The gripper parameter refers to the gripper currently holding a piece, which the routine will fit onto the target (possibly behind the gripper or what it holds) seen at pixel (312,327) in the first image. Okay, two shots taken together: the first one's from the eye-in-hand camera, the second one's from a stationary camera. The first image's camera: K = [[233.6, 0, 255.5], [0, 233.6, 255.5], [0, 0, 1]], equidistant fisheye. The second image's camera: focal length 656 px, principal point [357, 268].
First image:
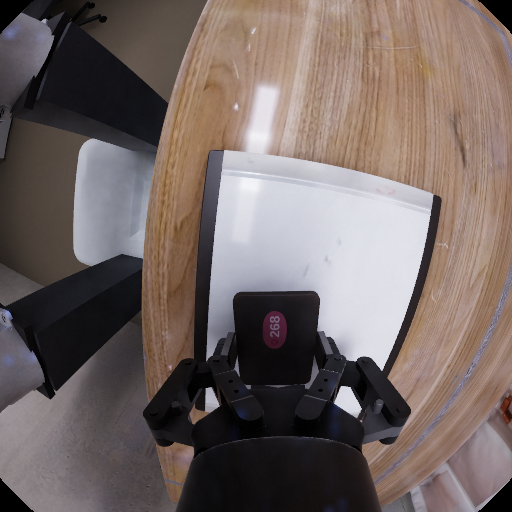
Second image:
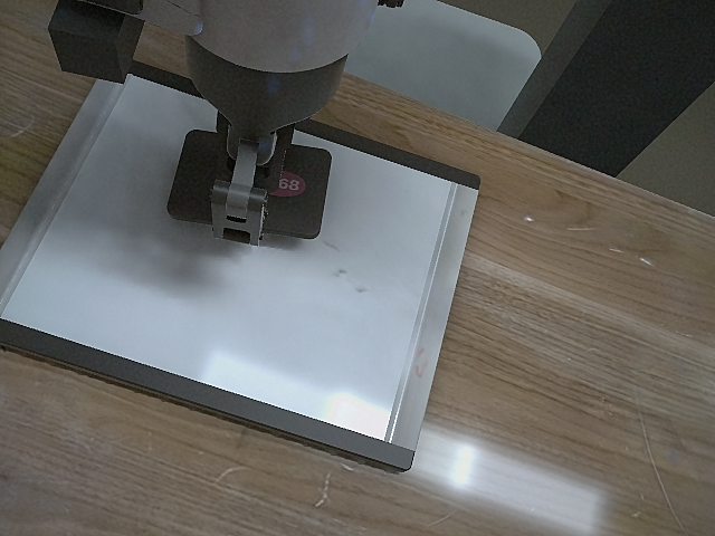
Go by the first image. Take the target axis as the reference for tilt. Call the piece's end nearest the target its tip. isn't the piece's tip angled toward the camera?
yes
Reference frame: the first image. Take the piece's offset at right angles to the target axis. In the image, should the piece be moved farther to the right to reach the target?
Yes
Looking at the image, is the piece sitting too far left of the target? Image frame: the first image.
Yes
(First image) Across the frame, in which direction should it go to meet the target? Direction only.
right
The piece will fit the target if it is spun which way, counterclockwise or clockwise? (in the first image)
clockwise
